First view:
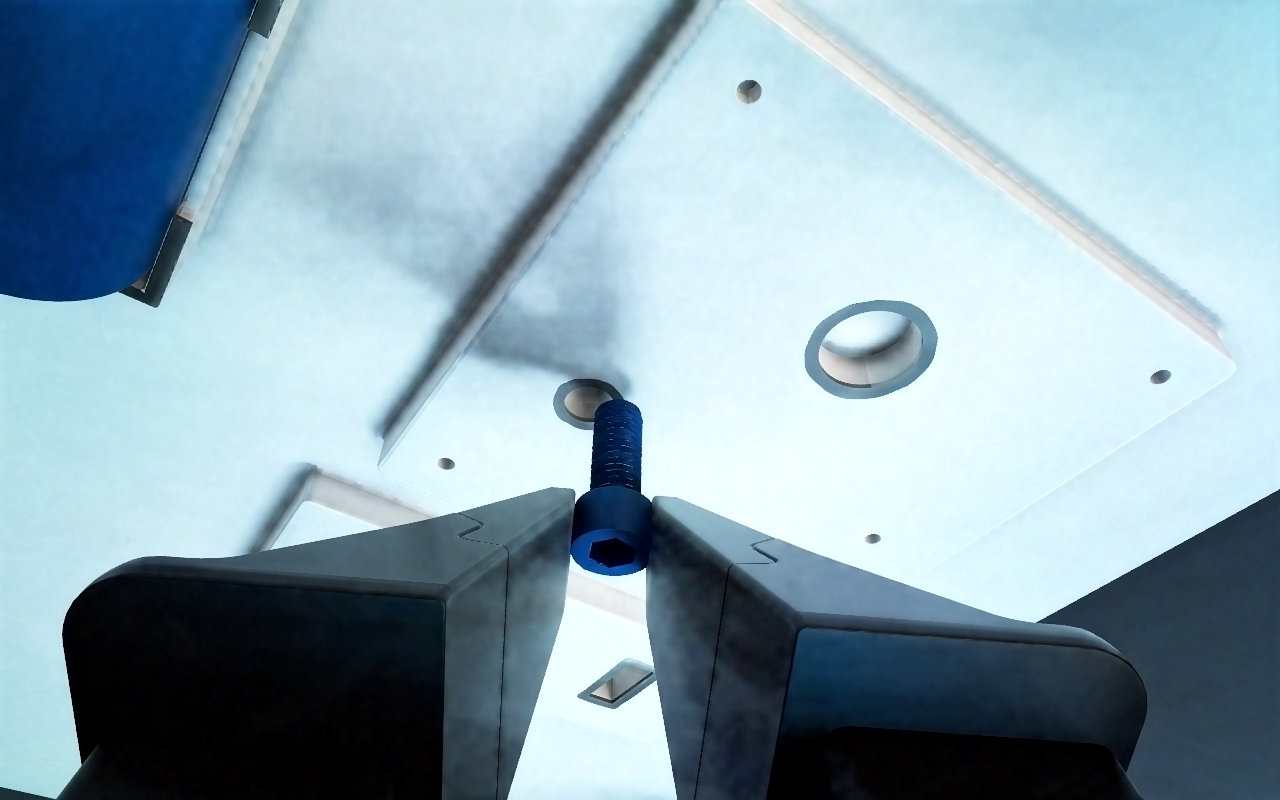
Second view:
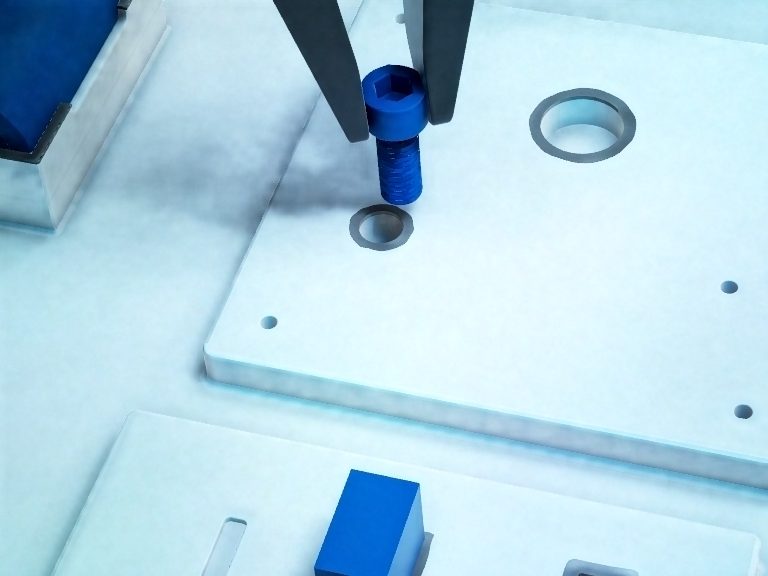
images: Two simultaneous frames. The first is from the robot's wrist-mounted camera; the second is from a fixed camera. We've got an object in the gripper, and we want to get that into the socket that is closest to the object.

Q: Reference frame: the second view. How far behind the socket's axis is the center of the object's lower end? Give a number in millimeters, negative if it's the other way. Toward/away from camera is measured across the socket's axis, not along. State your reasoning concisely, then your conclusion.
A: The second view: leading end at [401, 191], socket at [381, 227]
The first view: leading end at [618, 415], socket at [588, 404]
Let g be the gap along the axis, d the offset away from the second view's camera, and s the offset to the right in the second view
s ≈ 4.6 mm
In the second view it looks 6.6 mm out along the axis: 0.7 g + 0.72 d - 0.01 s = 6.6
In the first view it looks 1.5 mm out along the axis: 0.71 g - 0.7 d + 0.12 s = 1.5
Solving: g = 5.3 mm, d = 4.1 mm
=> 4.1
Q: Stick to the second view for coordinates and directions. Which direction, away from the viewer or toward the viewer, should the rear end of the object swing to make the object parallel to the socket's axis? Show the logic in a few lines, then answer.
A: If it were straight, the object would be seen about 45° from end-on
It's seen about 42° from end-on
Its rear end leans 45 - 42 = 3° toward the viewer, so its leading end points away from the viewer
=> Away
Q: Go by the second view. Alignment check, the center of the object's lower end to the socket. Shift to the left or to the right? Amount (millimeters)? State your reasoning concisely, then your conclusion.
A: Leading end at [401, 191], socket at [381, 227]
Gap along the axis ≈ 5.3 mm
Pushed straight in, it lands at [403, 210]
Its miss has a component of 23.2 px to the right
Scale that way ≈ 5.06 px/mm
Offset = 23.2 / 5.06 = 4.6 mm
=> Left, 4.6 mm
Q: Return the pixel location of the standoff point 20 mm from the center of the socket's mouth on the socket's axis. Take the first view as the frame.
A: [583, 492]
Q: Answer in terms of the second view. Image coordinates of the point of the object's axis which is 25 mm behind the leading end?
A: [394, 101]
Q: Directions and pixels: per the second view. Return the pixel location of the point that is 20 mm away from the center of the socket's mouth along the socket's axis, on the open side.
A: [374, 154]
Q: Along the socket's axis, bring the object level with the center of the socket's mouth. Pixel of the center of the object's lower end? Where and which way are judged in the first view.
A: [619, 393]
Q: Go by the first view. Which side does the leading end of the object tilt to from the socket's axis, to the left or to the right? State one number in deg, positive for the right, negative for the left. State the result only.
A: 1
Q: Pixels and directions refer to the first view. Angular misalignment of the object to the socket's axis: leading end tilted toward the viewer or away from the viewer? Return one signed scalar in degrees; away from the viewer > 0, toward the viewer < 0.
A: -2
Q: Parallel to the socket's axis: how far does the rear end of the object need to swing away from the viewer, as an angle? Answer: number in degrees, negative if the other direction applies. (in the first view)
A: -2
